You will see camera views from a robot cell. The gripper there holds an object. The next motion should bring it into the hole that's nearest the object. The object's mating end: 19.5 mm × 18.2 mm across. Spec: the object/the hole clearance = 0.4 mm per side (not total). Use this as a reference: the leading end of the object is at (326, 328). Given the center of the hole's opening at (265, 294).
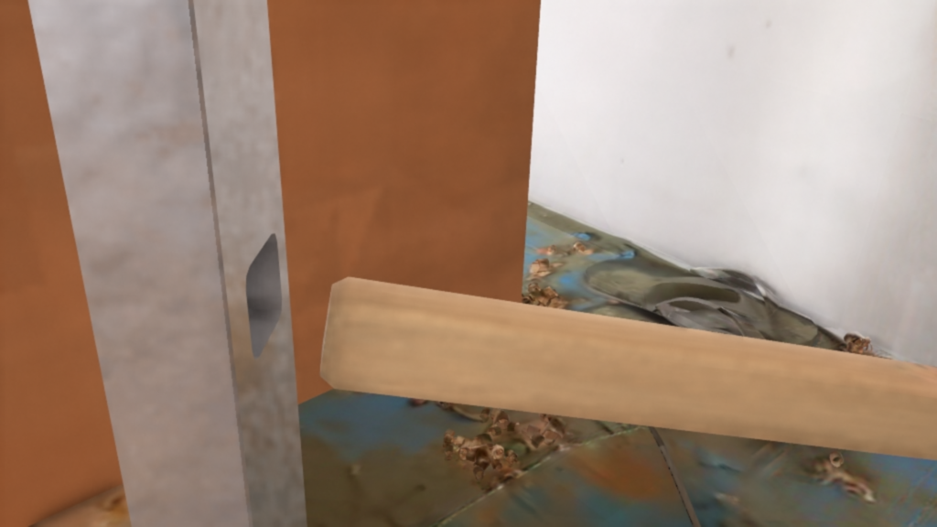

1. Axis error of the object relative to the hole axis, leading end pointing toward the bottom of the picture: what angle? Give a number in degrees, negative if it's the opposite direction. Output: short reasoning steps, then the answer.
Leading end at (326, 328)
50 mm back along its center line: (566, 361)
If it were straight, that would be at (580, 343)
The difference has a component of 20.2 px toward the bottom of the picture
At about 4.98 px/mm, that's 20.2 / 4.98 = 4.1 mm
Its rear end leans asin(4.1 / 50) = 5° that way, so its leading end points toward the top of the picture
Answer: -5
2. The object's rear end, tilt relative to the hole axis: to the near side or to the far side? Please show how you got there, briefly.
If it were straight, the object would be seen about 78° from end-on
It's seen about 92° from end-on
Its rear end leans 92 - 78 = 14° to the far side, so its leading end points to the near side
Answer: far side
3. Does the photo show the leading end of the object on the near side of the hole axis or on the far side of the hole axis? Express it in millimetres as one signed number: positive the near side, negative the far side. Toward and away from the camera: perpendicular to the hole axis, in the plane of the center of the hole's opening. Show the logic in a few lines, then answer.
Leading end at (326, 328), hole at (265, 294)
Gap along the axis ≈ 10.0 mm
Pushed straight in, it lands at (275, 325)
Its miss has a component of 12.8 px to the far side
Scale that way ≈ 1.44 px/mm
Offset = 12.8 / 1.44 = 8.9 mm
Answer: -8.9
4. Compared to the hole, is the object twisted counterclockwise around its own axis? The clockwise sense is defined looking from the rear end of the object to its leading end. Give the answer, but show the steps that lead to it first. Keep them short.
Across its leading end, its midline runs from (319, 366) to (332, 290)
Matched to the hole, that would run from (320, 363) to (332, 292)
So it's rolled about 7° clockwise
Answer: no
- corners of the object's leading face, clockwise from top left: (333, 273), (331, 308), (317, 387), (321, 346)
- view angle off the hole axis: 74°
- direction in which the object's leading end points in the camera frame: [-0.97, -0.15, -0.18]
